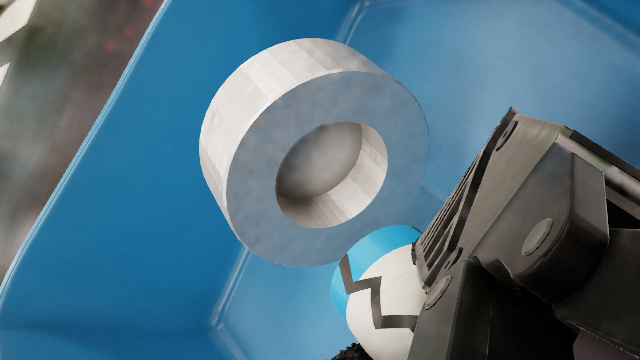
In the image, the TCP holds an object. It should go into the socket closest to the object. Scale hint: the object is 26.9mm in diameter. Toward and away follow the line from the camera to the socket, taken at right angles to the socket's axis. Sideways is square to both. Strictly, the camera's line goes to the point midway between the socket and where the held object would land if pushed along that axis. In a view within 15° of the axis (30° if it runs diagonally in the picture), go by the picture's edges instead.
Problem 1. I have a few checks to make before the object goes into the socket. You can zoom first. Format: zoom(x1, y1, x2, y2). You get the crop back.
zoom(190, 10, 540, 360)
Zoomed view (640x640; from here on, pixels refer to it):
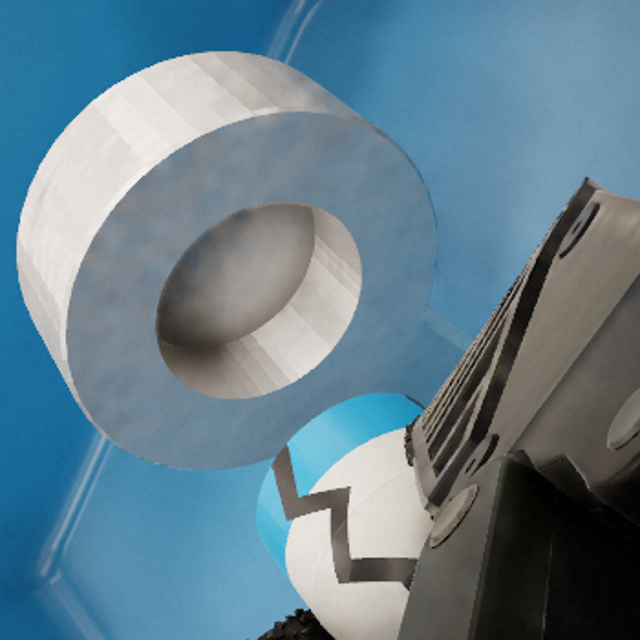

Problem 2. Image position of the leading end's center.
(350, 482)

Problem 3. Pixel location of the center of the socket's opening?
(262, 304)

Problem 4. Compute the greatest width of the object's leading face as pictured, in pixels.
213

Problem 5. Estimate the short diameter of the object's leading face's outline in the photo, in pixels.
140

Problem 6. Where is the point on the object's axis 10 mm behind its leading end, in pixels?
(392, 530)

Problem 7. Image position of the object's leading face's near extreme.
(301, 425)

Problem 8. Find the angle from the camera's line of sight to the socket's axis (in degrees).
40

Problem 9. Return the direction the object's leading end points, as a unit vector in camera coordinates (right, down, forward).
[-0.43, -0.47, 0.77]

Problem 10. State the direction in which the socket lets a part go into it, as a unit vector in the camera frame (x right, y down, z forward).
[-0.40, -0.49, 0.77]

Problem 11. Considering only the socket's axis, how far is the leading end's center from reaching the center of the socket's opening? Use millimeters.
30.6 mm

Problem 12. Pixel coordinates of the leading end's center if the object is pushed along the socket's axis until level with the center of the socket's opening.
(251, 357)

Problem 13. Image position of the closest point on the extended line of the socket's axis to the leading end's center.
(366, 424)

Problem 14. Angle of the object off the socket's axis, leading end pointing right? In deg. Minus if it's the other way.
-2

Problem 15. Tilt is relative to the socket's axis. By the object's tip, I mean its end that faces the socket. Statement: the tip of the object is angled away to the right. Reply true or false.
false

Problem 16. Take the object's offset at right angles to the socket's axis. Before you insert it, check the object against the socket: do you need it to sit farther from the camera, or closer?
Closer

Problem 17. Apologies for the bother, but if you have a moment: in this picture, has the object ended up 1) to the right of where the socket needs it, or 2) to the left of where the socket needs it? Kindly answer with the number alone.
2

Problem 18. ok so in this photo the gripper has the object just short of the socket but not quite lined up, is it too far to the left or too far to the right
too far to the left
